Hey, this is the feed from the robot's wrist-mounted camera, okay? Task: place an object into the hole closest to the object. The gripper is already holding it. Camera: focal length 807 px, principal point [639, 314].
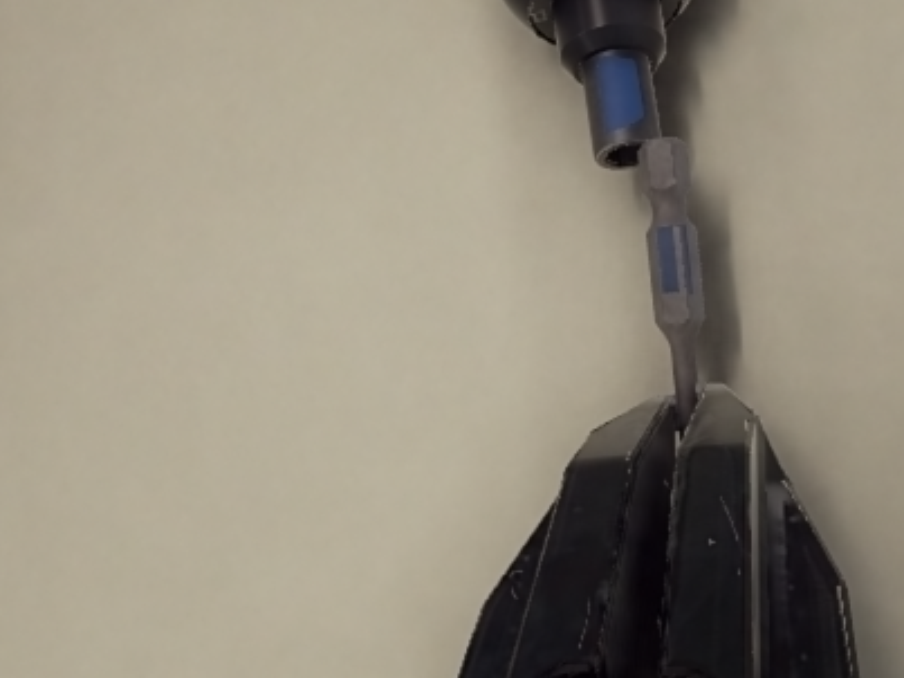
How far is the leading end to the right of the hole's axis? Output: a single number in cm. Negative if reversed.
0.49

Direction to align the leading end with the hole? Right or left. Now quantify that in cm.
Left, 0.49 cm

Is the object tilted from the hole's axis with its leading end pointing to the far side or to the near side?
Near side

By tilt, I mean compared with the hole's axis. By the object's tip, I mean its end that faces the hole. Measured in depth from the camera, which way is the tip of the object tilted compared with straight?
Toward the camera

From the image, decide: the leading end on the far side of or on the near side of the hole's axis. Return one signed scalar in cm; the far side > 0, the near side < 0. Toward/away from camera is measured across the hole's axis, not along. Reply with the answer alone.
-0.50

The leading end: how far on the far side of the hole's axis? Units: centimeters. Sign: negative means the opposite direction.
-0.50
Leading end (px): [661, 141]
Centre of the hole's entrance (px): [629, 156]
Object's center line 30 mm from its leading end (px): [683, 353]
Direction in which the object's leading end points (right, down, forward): [-0.10, -0.99, 0.02]
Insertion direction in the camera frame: [-0.15, -0.97, 0.22]

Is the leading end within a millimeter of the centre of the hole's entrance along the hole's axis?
Yes
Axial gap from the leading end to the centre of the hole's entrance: 0.08 cm
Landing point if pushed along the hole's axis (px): [660, 136]
